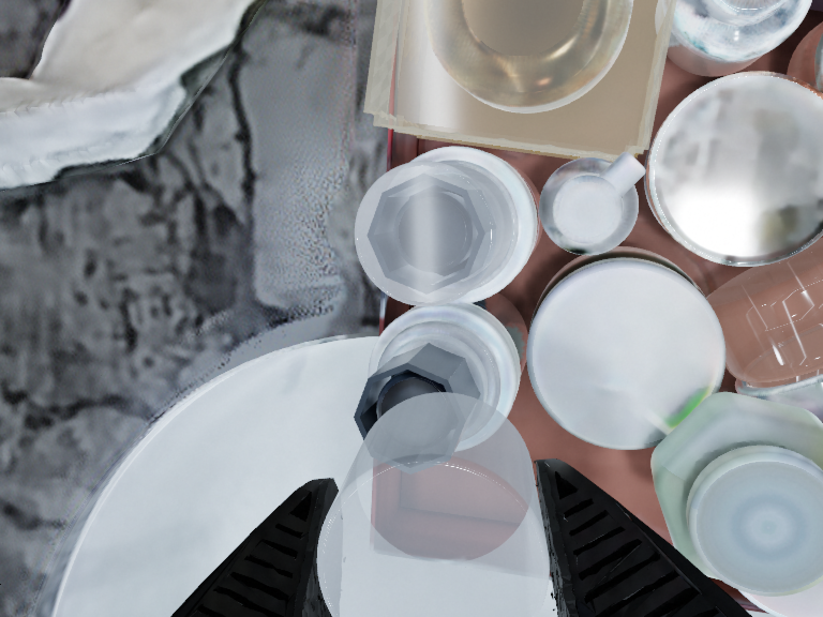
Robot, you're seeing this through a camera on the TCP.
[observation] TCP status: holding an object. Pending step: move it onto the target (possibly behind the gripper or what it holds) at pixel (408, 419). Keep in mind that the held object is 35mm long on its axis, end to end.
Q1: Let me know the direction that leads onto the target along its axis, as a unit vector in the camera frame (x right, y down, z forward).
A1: [0.22, -0.14, 0.97]
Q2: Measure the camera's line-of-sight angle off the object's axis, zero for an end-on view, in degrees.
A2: 20°
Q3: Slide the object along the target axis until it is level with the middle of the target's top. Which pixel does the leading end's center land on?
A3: (474, 419)
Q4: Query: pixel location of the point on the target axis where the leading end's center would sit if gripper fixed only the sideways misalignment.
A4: (362, 477)
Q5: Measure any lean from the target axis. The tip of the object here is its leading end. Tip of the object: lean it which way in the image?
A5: Right
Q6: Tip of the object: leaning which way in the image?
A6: Left
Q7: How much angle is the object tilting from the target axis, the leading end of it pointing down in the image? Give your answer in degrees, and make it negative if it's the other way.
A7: 1
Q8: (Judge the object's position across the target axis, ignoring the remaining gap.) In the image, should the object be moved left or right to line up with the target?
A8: Left
